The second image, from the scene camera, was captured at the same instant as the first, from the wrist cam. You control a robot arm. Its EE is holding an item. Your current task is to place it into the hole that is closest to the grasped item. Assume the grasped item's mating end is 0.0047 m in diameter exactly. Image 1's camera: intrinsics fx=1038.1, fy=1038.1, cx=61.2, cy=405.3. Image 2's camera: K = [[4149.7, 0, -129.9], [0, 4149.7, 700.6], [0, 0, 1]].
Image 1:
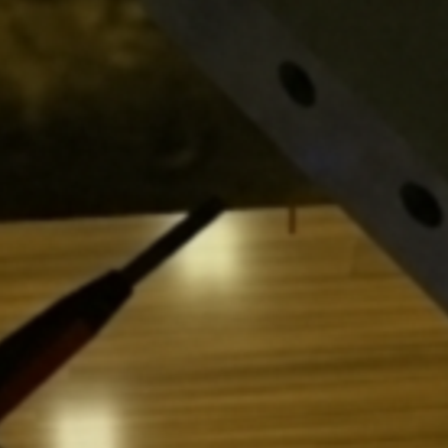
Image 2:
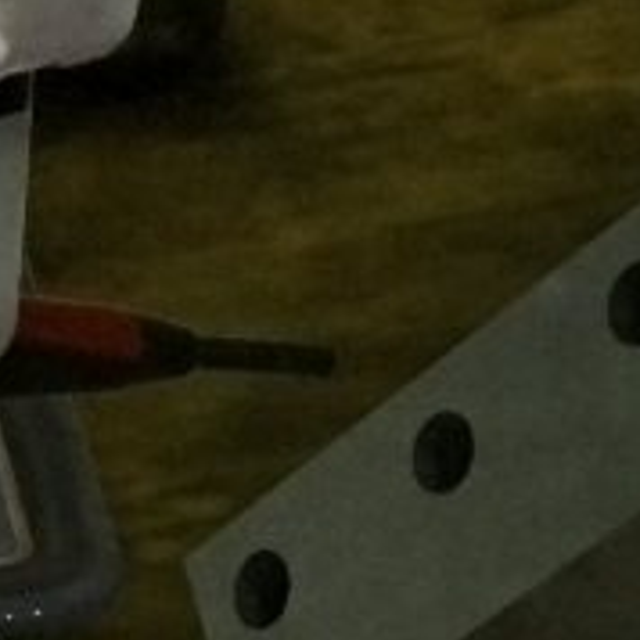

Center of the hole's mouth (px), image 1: (297, 84)
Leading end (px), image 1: (219, 202)
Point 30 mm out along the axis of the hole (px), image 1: (130, 213)
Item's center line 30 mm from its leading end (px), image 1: (43, 348)
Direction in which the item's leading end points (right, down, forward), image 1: [0.77, -0.64, 0.03]
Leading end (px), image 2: (322, 361)
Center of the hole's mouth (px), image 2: (442, 452)
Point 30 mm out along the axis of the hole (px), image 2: (187, 396)
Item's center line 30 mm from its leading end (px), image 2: (58, 339)
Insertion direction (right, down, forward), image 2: [0.78, 0.12, 0.62]
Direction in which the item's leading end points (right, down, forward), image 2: [0.75, 0.00, 0.66]
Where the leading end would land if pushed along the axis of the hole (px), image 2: (493, 401)
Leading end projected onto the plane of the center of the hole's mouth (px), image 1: (332, 113)
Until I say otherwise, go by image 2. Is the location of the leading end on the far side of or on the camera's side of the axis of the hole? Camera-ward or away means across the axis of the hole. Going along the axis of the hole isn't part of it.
Camera's side
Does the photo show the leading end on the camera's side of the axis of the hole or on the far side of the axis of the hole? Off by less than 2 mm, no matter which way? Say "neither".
Camera's side
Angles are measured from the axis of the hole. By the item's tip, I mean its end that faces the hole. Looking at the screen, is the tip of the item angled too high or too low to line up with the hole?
Too high
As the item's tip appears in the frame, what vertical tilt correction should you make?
Tip tilted down
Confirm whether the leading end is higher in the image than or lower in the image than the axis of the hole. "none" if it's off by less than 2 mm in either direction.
Higher
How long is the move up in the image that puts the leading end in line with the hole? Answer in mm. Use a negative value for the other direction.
-5
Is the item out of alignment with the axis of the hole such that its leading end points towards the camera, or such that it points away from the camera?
Away
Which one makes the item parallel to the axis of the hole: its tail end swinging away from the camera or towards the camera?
Away
